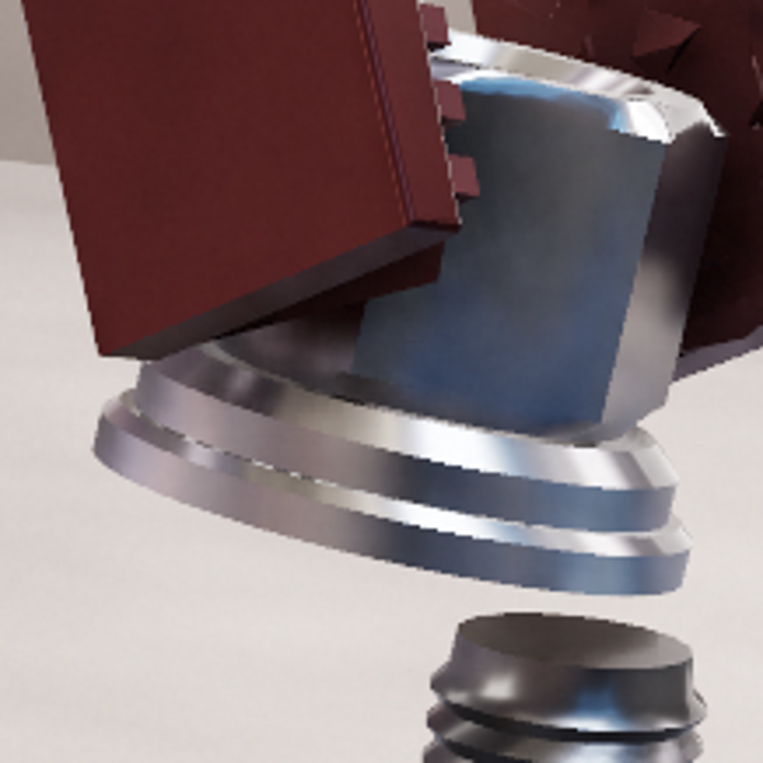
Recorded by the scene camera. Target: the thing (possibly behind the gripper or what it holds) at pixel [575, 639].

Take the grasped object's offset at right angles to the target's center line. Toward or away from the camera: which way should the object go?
Toward the camera
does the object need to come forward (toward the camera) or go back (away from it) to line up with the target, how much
forward, 5 mm
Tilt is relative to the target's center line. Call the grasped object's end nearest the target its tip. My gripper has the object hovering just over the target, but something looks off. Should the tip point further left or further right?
Further right.
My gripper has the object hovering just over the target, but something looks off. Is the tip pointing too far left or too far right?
Too far left.
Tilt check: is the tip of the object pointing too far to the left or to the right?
left
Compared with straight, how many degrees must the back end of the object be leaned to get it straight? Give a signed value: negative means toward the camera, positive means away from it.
-3°
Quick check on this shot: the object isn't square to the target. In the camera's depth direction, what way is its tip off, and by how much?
Toward the camera, 3°
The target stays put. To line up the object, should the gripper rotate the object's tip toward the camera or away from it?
Rotate the tip 3° away from the camera.
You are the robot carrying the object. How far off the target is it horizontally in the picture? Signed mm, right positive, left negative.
-10 mm
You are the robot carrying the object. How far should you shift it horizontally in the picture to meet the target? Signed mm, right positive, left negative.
+10 mm
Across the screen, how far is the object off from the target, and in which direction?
10 mm to the left
